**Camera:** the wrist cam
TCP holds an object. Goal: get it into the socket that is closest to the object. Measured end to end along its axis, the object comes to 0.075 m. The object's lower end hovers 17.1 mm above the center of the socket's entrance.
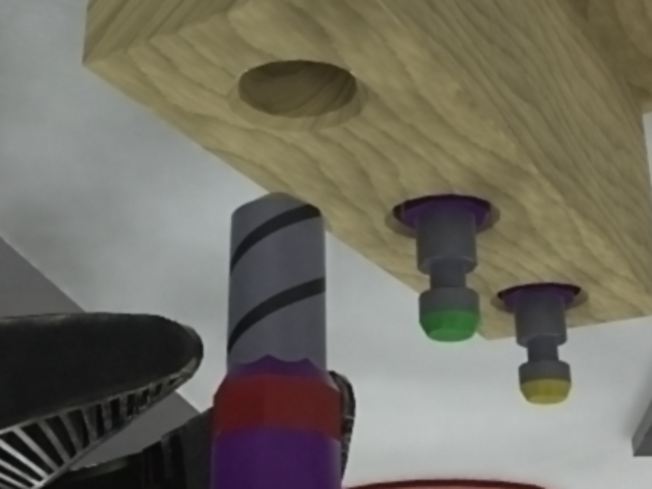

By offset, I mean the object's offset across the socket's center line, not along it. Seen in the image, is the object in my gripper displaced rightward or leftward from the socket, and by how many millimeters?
Leftward, 2.4 mm
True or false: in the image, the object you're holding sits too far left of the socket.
True
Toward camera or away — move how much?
3.9 mm away from the camera.
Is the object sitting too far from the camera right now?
No
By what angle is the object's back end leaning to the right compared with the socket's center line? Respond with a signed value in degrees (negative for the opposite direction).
0.1
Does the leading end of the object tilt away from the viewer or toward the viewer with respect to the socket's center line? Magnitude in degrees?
Away, 3.4°
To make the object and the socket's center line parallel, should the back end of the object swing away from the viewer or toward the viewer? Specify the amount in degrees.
Away, 3.4°
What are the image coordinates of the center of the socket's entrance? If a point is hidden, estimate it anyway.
[297, 98]
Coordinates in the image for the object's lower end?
[278, 199]
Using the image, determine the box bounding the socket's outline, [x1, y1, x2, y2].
[230, 62, 363, 129]
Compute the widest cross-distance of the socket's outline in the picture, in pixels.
133 px
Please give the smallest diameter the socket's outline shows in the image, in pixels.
67 px
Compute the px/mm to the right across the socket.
7.3
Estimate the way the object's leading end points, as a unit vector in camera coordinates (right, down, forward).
[0.03, -0.90, 0.43]
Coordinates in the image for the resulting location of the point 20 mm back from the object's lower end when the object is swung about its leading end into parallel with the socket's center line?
[276, 349]
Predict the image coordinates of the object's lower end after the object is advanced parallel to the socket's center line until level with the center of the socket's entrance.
[279, 83]
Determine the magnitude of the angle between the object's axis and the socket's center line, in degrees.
3.4°
